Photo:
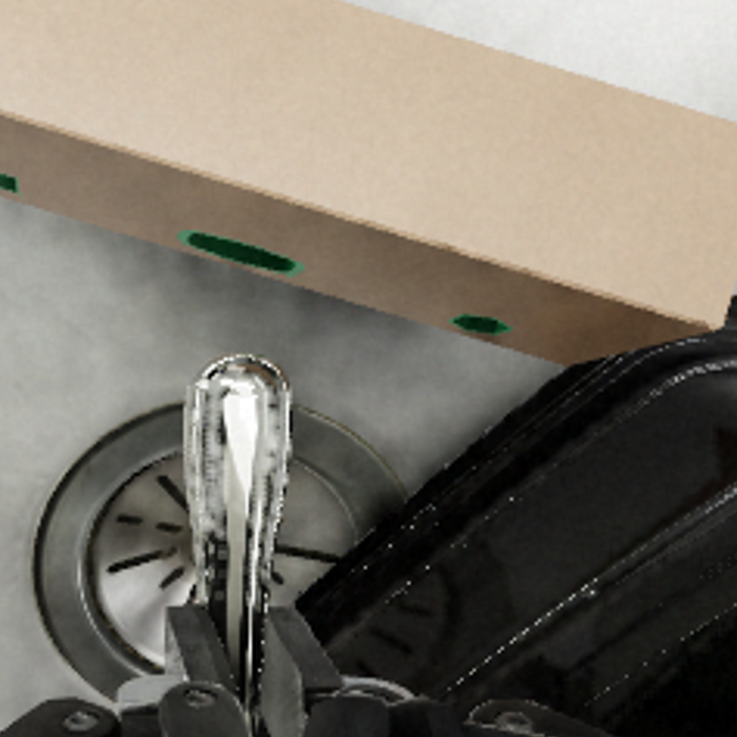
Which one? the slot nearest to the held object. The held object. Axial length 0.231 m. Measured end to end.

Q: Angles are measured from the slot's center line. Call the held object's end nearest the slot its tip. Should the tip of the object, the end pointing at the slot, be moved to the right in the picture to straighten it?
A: Yes
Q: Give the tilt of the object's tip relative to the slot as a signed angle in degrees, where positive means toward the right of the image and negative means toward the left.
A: -15°
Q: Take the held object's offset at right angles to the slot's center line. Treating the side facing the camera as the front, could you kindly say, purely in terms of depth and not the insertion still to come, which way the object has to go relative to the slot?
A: Toward the back
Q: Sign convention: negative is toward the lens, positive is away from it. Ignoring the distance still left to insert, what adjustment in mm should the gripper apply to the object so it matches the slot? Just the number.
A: 4.7
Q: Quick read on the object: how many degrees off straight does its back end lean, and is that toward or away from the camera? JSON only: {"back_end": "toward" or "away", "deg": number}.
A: {"back_end": "away", "deg": 8}
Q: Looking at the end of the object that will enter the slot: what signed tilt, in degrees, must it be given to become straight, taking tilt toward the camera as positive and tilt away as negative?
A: -8°
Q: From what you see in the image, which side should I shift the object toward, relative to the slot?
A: The left
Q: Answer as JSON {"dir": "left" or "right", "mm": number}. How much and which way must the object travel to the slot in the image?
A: {"dir": "left", "mm": 5.1}
